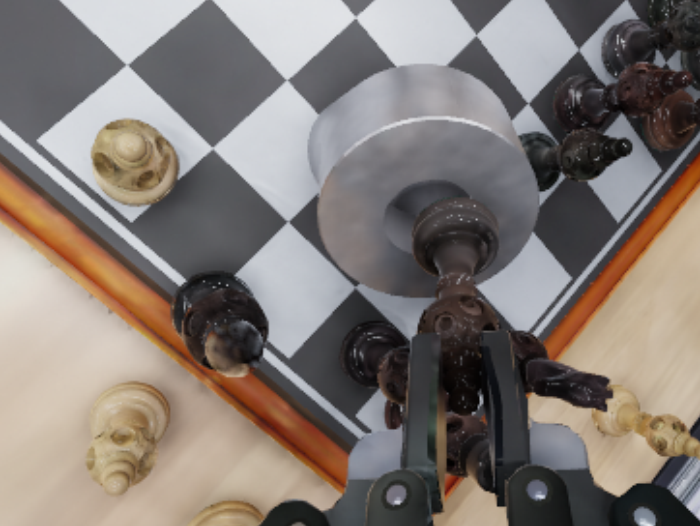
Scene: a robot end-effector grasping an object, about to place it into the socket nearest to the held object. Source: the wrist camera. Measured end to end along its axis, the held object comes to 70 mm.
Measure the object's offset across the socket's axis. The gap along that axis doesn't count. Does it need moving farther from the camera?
No.

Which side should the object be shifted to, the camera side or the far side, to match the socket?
The camera side, 2.7 mm.

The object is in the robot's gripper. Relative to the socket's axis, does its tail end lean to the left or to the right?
Left
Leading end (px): (455,231)
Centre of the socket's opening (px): (430,219)
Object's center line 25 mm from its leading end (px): (458,284)
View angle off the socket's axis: 37°
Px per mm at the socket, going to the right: 3.0
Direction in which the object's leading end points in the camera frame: [-0.01, -0.68, 0.73]
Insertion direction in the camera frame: [-0.11, -0.67, 0.74]
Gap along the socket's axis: 5.3 mm
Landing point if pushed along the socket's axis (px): (453,221)
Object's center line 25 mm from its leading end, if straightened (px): (467,282)
